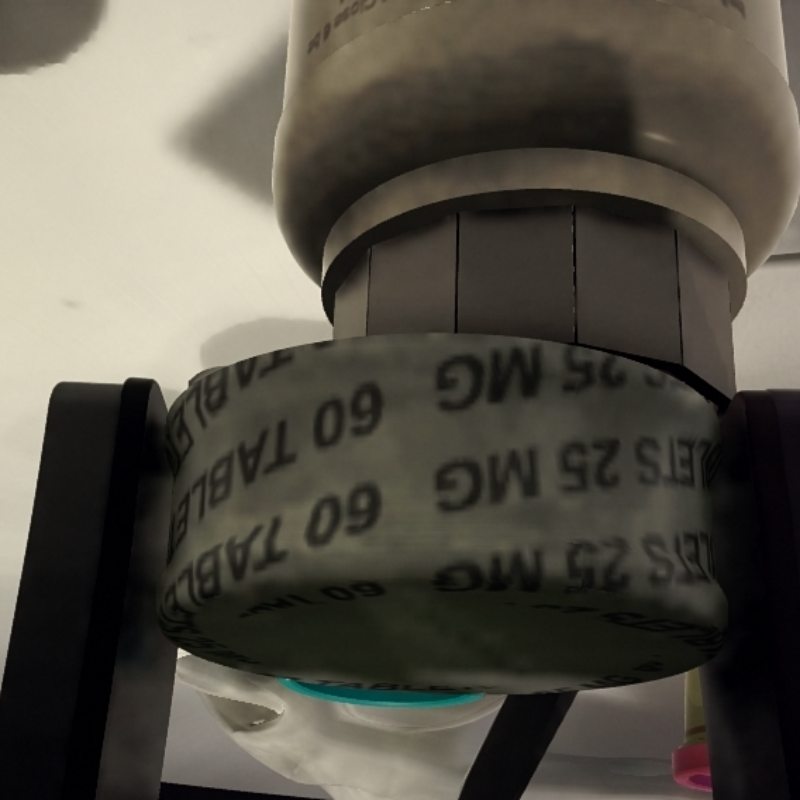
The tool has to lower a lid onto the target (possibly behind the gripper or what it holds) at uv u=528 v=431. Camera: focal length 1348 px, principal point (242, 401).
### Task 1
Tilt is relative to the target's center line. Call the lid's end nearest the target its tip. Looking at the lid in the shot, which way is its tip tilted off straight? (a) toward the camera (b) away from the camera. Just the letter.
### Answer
a
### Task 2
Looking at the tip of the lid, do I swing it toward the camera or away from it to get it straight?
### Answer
Away
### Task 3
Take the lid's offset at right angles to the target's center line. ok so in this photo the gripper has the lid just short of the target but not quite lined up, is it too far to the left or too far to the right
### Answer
too far to the left
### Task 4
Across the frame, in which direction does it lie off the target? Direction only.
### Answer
left
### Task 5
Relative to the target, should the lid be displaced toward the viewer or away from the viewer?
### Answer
Away from the viewer
